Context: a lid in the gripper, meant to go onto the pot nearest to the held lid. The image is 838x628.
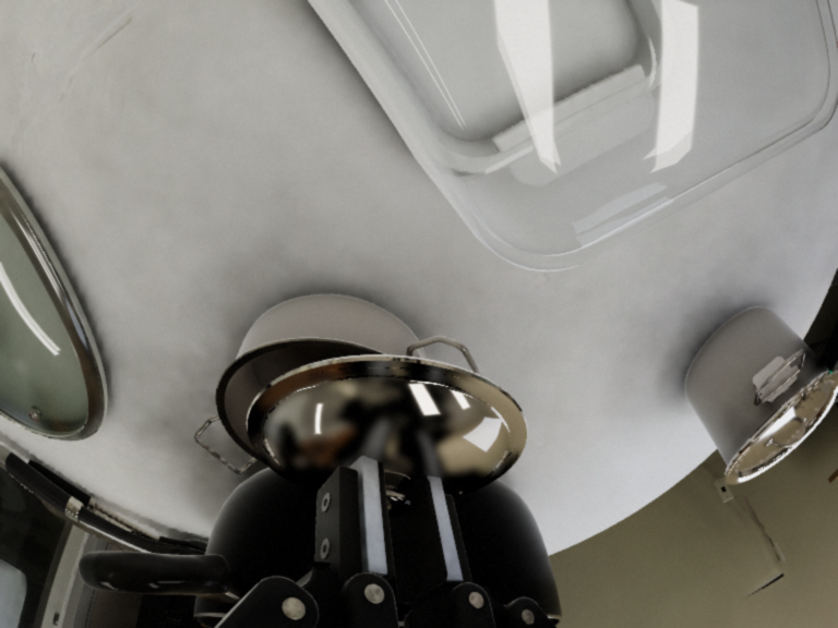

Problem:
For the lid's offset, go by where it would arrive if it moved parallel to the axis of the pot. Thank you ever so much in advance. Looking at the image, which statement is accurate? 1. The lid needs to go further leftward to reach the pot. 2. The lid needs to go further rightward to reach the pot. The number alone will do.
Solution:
1
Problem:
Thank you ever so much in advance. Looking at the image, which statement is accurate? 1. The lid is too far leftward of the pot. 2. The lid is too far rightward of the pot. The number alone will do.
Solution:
2
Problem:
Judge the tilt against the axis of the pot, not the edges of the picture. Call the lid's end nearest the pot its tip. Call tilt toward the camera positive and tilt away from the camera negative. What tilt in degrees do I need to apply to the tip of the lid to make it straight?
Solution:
-4°
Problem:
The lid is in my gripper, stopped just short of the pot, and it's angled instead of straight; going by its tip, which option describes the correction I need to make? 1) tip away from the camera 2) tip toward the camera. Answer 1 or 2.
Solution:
1
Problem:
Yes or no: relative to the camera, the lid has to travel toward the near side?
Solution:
No
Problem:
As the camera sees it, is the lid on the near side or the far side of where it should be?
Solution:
the near side
